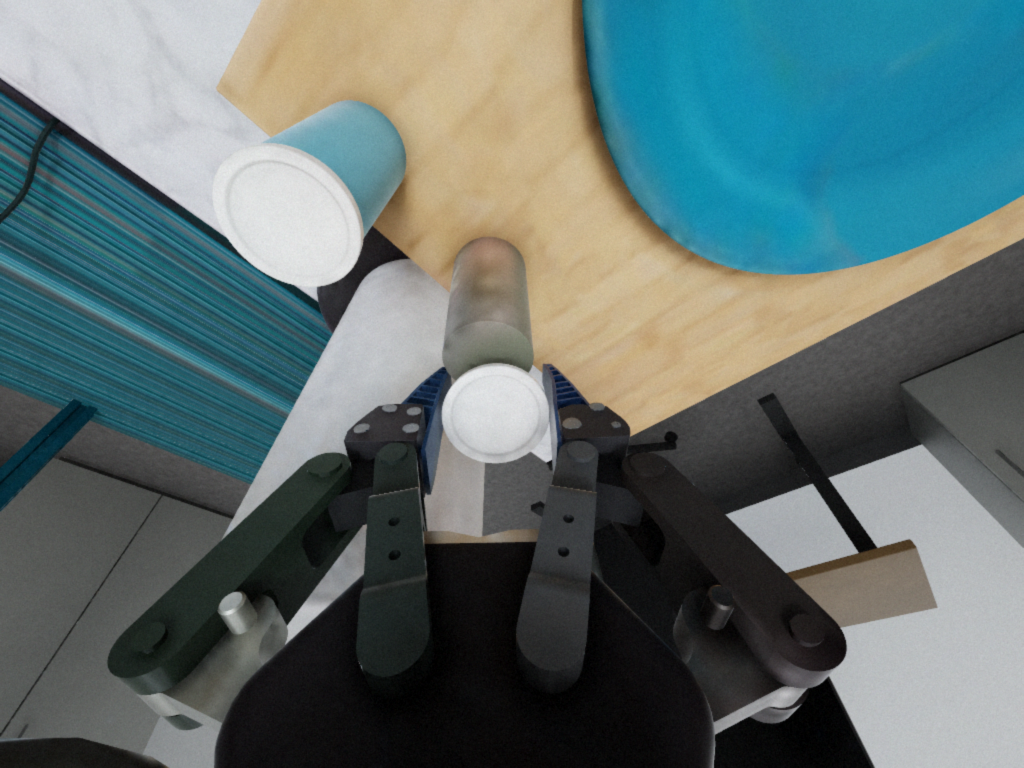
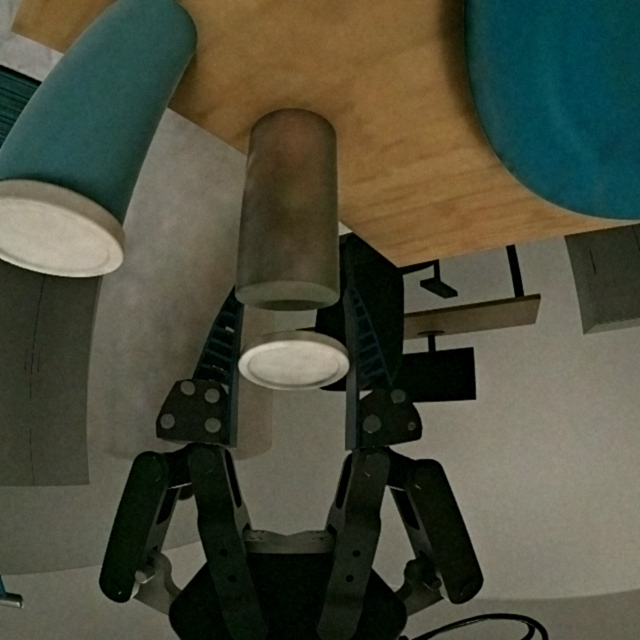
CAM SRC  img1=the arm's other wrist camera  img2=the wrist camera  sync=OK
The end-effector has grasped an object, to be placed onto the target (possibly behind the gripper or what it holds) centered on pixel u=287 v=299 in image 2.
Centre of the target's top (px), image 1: (488, 359)
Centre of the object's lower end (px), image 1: (496, 412)
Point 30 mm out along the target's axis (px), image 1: (487, 411)
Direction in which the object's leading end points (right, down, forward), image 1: [-0.02, -0.37, 0.93]
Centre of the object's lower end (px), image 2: (294, 358)
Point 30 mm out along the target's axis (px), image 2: (286, 381)
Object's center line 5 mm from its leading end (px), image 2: (293, 370)
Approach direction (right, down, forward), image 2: [-0.01, -0.98, 0.22]
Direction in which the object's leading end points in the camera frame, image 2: [-0.03, -0.83, 0.56]
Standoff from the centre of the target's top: 0.0208 m
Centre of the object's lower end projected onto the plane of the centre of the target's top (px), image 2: (294, 306)
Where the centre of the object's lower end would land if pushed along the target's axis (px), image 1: (496, 377)
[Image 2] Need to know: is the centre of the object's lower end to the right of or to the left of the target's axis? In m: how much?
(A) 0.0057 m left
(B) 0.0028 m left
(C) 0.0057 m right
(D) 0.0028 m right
D
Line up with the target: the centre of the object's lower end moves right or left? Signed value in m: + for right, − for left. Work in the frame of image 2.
-0.0028
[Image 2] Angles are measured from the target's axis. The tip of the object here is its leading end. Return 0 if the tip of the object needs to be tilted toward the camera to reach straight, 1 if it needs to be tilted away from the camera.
0
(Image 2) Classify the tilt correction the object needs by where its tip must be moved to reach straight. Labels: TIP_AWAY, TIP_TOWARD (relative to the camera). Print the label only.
TIP_TOWARD
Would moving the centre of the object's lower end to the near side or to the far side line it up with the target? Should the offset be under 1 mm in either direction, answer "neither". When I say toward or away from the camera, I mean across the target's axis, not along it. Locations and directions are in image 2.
Near side
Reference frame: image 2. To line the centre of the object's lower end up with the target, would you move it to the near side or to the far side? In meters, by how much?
Near side, 0.0103 m
